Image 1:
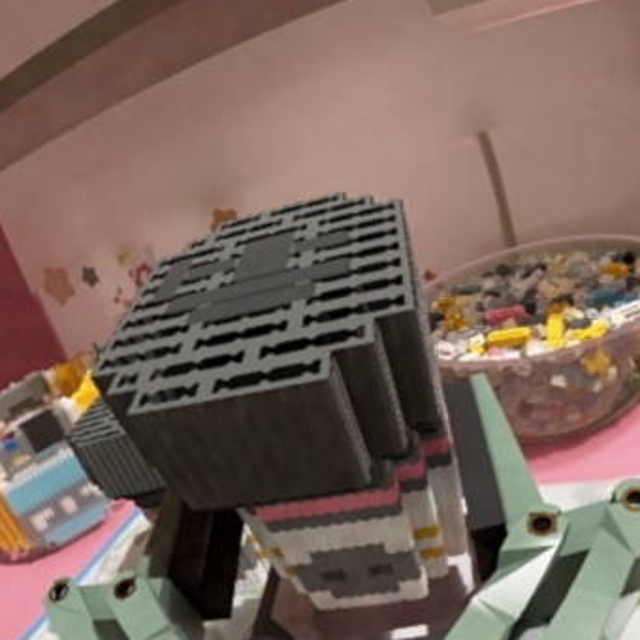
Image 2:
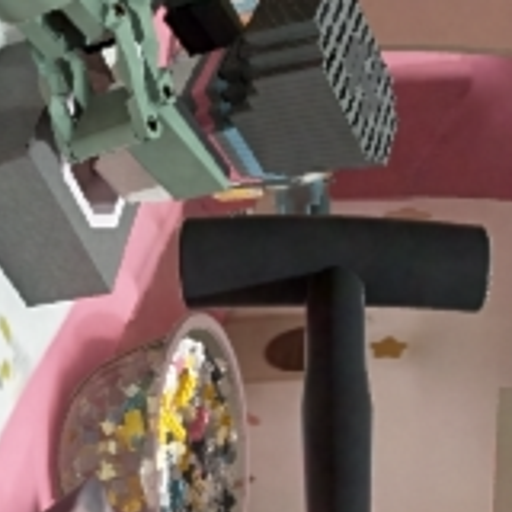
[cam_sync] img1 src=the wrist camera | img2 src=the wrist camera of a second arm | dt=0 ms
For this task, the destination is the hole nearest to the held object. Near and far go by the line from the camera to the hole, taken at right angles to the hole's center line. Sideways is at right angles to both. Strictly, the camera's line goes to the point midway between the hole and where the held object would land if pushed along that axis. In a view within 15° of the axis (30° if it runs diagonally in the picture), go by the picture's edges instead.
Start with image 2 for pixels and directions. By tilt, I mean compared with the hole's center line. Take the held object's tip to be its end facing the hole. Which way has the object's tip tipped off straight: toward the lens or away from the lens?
Away from the lens, by 11°.

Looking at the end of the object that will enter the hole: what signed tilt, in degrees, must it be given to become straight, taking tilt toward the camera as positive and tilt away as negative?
11°

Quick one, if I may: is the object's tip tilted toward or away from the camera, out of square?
Away

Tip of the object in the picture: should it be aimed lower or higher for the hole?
higher

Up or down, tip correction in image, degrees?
Up 7°
